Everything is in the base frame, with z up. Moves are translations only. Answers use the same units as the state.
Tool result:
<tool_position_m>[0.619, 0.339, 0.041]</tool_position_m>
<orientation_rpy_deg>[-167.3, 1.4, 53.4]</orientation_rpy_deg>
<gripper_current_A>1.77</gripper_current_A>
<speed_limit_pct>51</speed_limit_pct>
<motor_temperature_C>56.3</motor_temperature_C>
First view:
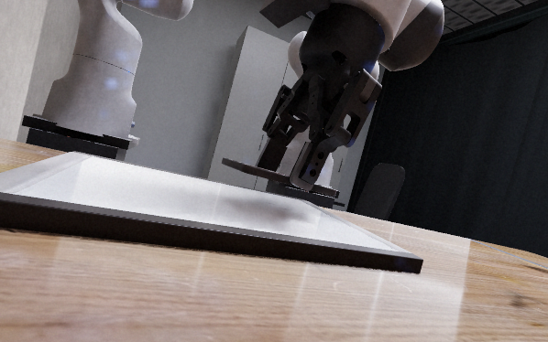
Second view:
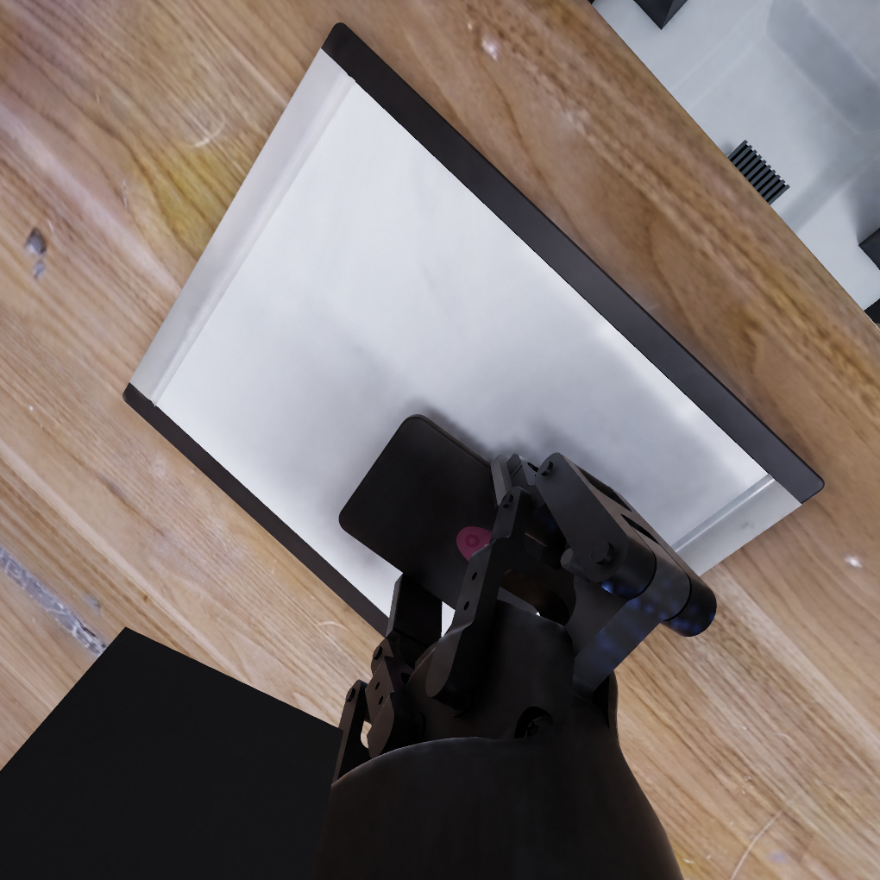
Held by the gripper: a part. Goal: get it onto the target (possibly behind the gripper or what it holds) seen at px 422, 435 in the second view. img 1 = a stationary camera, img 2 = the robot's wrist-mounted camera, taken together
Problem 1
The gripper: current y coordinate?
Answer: 0.339

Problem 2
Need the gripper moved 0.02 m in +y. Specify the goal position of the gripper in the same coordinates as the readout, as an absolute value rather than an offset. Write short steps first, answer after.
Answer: Now at [0.619, 0.339, 0.041]
Move by [0.000, 0.020, 0.000]
x: 0.619 + 0.000 = 0.619
y: 0.339 + 0.020 = 0.359
z: 0.041 + 0.000 = 0.041
So: [0.619, 0.359, 0.041]
